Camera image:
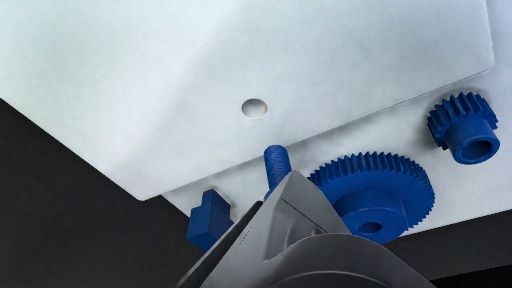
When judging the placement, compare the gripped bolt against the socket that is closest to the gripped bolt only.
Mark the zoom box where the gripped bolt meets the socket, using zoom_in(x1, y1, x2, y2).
zoom_in(200, 70, 330, 200)
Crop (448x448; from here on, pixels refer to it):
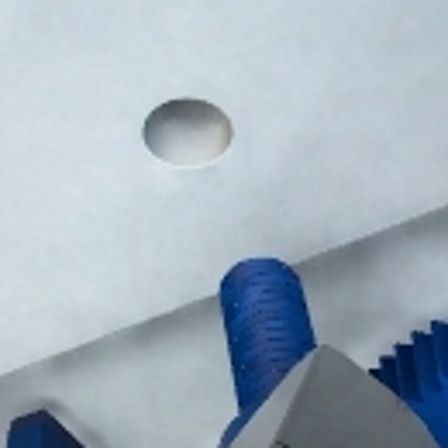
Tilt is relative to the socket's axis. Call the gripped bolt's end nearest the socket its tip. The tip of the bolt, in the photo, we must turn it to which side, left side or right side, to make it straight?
right
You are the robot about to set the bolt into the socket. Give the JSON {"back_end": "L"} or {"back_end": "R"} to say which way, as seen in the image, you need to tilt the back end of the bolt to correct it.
{"back_end": "L"}
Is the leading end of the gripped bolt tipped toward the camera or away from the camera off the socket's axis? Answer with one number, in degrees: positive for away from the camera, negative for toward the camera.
6
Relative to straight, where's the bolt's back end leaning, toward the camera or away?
It's leaning toward the camera.
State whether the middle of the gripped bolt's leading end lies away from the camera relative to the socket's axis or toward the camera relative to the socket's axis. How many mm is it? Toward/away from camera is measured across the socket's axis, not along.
away, 9 mm
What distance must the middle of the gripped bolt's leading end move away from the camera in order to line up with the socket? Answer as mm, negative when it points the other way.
-9
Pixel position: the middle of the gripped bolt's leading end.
[260, 288]
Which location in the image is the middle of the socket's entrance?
[187, 134]
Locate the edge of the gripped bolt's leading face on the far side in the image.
[259, 319]
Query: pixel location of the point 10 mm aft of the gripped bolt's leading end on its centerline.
[273, 358]
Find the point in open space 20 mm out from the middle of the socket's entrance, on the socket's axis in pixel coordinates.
[182, 276]
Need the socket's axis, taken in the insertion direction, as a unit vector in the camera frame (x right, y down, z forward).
[0.02, -0.71, 0.70]
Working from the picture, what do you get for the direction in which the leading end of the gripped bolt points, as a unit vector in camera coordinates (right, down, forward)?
[-0.09, -0.64, 0.76]
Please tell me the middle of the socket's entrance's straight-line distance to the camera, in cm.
13.1 cm
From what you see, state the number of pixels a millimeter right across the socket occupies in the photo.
9.8
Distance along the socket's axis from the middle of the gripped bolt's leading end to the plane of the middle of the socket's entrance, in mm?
13 mm
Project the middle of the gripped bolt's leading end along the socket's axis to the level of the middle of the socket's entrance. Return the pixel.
[258, 197]
